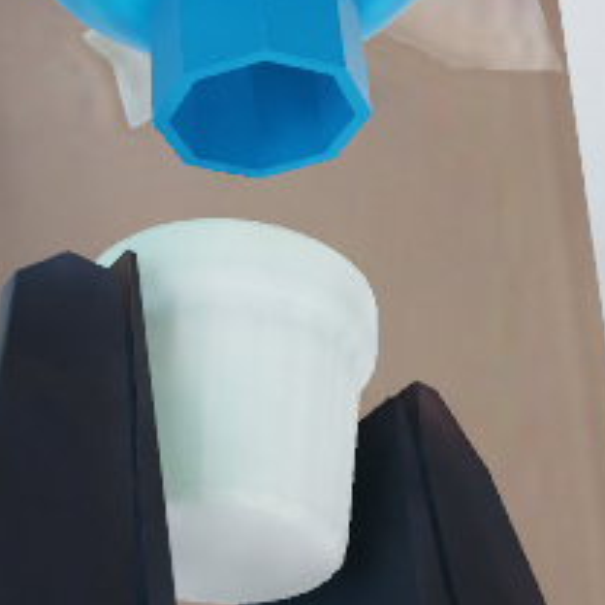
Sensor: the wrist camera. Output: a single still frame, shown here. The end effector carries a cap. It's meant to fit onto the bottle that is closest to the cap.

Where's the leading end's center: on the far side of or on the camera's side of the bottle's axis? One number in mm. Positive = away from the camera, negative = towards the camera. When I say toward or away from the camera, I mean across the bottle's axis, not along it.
+1.6
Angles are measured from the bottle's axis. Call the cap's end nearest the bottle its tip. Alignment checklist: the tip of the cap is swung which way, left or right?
right
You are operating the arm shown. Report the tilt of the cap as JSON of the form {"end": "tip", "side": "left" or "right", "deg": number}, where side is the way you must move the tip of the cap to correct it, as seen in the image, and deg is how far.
{"end": "tip", "side": "left", "deg": 6}
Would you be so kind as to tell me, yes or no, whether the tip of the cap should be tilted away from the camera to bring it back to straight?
No
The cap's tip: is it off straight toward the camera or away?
Away, by 5°.
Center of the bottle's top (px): (262, 118)
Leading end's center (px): (228, 300)
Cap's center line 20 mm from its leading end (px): (216, 512)
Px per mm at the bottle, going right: 10.6
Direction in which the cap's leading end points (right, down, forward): [0.08, -0.77, 0.63]
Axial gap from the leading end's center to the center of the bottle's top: 18.3 mm
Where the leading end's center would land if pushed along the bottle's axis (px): (217, 131)
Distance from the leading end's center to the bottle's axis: 4.6 mm
